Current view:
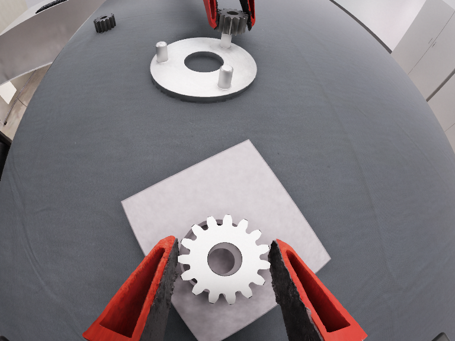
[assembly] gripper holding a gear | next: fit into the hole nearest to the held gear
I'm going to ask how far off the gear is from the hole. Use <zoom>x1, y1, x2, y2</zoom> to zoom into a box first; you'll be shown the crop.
<zoom>140, 170, 310, 340</zoom>
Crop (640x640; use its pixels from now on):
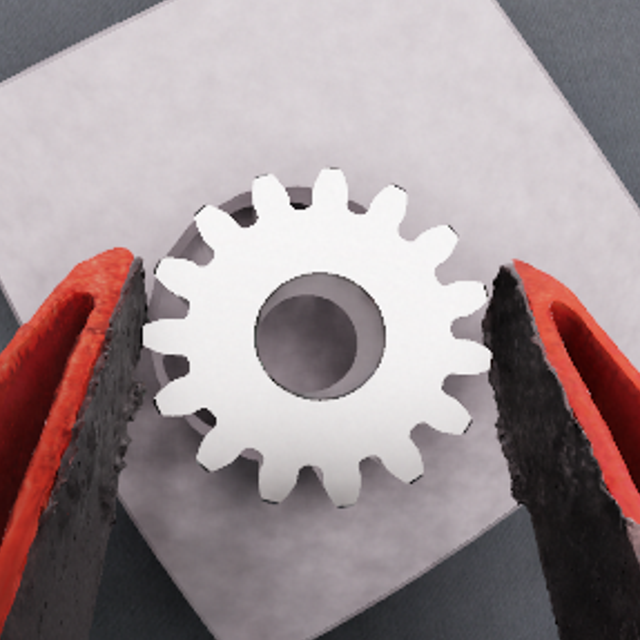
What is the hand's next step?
Tilt the gear's back end 2 degrees right and 3 degrees toward the bottom of the picture, pivoting on its leading end. Move the gear 2 mm left and 3 mm toward the top of the picture. Then push it straight in.
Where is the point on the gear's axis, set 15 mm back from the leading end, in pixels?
(314, 339)
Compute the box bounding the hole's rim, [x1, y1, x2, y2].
[147, 187, 431, 463]
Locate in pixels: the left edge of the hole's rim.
(146, 318)
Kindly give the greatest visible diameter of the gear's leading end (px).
280 px
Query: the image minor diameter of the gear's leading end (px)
269 px
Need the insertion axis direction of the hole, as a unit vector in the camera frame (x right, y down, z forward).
[-0.13, 0.42, 0.90]
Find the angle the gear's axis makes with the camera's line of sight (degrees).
4 degrees
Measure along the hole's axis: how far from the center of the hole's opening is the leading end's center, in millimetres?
Hard to tell when looking along the axis: roughly 0 to 13 mm. A look from the side would help.
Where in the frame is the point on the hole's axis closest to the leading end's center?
(294, 324)
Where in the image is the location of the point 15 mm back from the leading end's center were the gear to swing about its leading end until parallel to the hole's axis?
(318, 344)
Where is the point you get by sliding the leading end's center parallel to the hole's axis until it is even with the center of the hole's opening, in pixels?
(303, 343)
